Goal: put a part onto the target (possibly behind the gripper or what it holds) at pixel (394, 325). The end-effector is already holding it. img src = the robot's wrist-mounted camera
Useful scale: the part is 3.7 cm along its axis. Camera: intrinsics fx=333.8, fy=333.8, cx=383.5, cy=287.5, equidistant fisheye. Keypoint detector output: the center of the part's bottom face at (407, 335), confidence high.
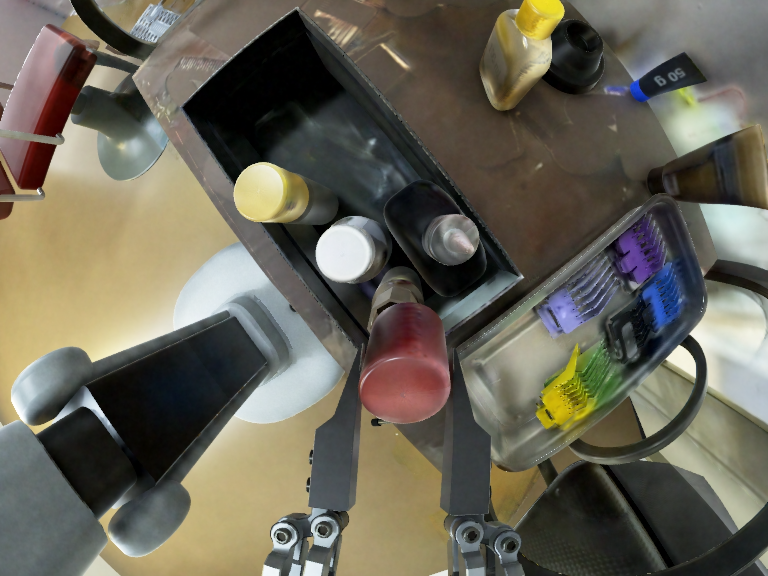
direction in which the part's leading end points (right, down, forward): [0.06, -0.41, 0.91]
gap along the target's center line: 21.1 mm
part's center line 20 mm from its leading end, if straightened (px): (407, 352)
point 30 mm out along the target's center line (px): (390, 346)
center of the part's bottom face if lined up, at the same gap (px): (391, 339)
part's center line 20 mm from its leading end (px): (407, 363)

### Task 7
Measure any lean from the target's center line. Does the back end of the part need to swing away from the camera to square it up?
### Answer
No

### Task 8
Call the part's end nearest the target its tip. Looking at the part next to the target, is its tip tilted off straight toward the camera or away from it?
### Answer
Its tip is tilted off toward the camera.

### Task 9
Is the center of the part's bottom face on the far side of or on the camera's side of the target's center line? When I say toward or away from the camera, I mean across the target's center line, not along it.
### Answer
camera's side

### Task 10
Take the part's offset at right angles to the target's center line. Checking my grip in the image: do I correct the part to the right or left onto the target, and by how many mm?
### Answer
Left, 6.4 mm

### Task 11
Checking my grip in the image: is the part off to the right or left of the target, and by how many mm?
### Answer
Right, 6.4 mm
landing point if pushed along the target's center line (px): (407, 321)

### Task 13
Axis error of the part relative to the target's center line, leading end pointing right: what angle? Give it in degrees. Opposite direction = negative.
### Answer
-1

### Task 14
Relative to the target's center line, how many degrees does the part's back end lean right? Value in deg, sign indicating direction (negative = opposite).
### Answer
1
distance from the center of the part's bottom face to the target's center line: 6.8 mm
